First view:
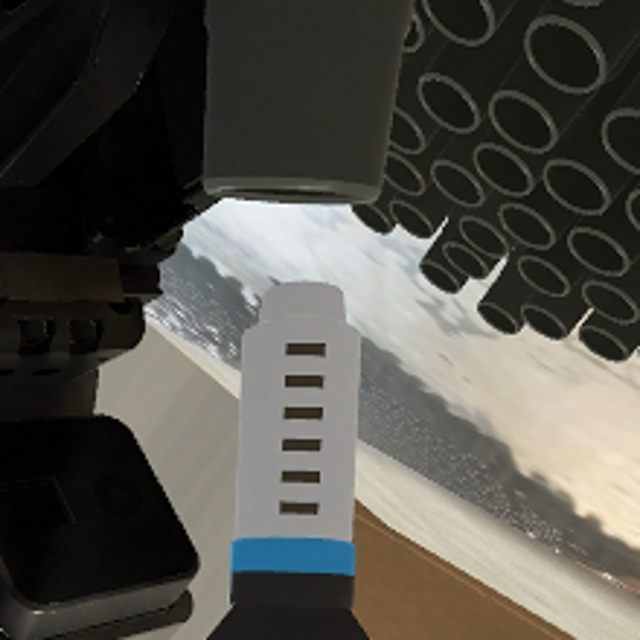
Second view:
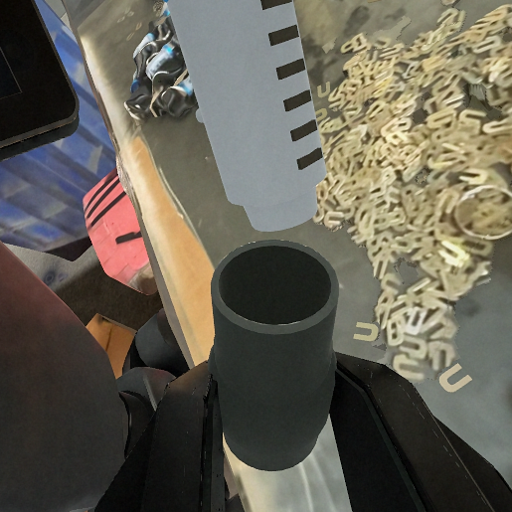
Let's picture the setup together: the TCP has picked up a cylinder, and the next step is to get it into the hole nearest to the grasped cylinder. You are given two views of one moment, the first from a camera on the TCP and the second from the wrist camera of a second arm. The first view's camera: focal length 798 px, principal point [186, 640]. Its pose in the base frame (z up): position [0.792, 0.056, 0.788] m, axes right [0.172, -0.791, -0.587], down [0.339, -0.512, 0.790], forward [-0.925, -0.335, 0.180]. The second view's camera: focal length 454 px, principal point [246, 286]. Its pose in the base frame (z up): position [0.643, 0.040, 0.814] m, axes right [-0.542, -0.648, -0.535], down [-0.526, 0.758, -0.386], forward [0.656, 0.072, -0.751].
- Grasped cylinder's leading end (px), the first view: [303, 296]
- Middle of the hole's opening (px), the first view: [290, 195]
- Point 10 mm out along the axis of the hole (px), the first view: [281, 288]
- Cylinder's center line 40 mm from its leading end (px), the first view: [289, 622]
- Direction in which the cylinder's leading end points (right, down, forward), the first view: [0.04, -1.00, -0.05]
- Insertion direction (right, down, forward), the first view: [0.05, -0.91, -0.41]
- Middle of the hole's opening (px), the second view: [274, 279]
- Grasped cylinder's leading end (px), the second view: [284, 216]
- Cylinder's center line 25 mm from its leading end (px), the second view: [237, 30]
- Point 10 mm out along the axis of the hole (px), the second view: [275, 231]
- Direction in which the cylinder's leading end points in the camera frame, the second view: [0.27, 0.84, 0.46]
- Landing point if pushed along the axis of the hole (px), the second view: [282, 269]
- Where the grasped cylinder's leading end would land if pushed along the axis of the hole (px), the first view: [313, 196]
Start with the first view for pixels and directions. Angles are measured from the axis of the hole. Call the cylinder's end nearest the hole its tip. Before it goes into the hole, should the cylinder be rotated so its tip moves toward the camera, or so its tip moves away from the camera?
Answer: It should be rotated so its tip moves toward the camera.
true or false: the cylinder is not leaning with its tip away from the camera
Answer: false
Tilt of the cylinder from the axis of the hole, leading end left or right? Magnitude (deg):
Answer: Left, 3 degrees
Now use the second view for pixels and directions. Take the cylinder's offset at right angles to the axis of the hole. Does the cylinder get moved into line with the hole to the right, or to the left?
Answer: left
